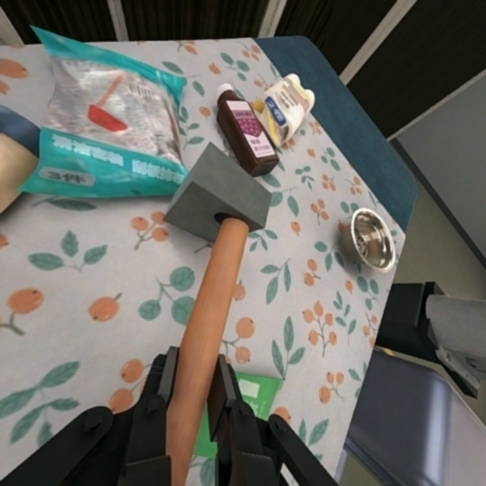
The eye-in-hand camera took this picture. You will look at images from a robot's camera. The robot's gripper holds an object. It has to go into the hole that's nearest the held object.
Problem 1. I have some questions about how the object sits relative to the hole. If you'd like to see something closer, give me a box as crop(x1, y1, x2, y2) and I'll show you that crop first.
crop(180, 190, 310, 320)
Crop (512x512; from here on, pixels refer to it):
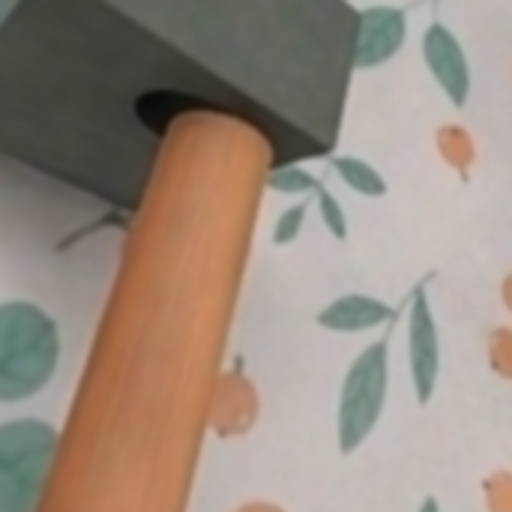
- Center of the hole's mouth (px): (190,123)
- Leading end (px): (221,139)
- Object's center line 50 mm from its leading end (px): (162,338)
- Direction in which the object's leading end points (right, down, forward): [0.23, -0.89, 0.39]
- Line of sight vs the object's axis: 62°
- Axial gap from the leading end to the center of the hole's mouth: 2 mm
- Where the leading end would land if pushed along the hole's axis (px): (223,132)

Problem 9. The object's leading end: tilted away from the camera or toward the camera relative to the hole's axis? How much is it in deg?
Away, 2°
